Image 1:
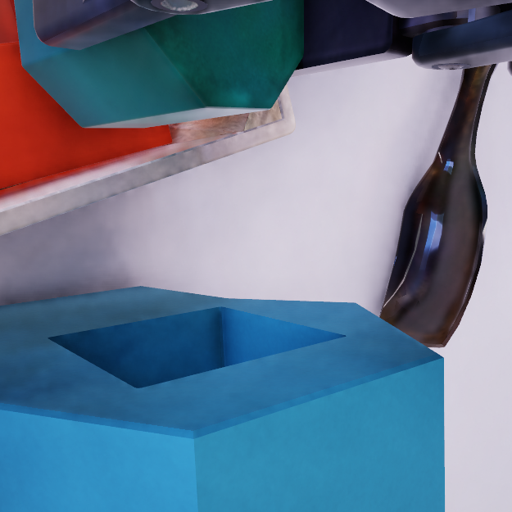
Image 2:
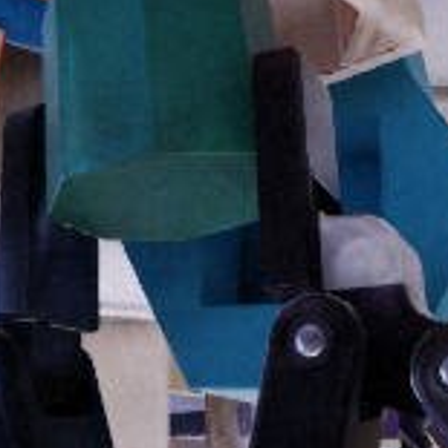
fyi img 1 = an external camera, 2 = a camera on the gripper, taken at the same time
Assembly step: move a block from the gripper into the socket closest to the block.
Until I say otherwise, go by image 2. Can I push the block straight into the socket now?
No. Swing the block's back end 2° right, pivoting on its leading end. Turn it 10° clockwise, as seen from its back end. Shift the block 2.6 mm down in the image. Then push it straight in.
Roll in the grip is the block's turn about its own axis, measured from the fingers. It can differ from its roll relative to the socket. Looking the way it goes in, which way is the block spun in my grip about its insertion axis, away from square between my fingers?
Counterclockwise
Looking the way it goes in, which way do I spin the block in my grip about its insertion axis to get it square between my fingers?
Clockwise
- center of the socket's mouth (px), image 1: (190, 336)
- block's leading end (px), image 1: (169, 119)
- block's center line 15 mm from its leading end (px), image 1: (163, 38)
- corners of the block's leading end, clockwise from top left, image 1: (74, 128), (198, 107), (278, 109), (149, 128)
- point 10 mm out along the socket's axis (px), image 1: (187, 287)
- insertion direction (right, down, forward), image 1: [0.05, 0.99, 0.11]
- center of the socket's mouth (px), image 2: (290, 211)
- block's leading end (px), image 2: (214, 134)
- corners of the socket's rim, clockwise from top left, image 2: (209, 137), (378, 113), (384, 296), (200, 307)
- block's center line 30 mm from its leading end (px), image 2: (130, 73)
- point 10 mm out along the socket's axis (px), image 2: (275, 198)
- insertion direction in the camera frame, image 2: [0.41, 0.47, 0.78]
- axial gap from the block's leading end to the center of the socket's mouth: 42.6 mm
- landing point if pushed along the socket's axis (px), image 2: (289, 201)
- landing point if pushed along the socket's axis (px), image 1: (182, 334)
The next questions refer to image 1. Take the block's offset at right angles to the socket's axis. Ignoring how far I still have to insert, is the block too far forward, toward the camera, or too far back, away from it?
It's too far back.
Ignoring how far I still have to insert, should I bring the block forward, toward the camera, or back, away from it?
I should bring it forward.
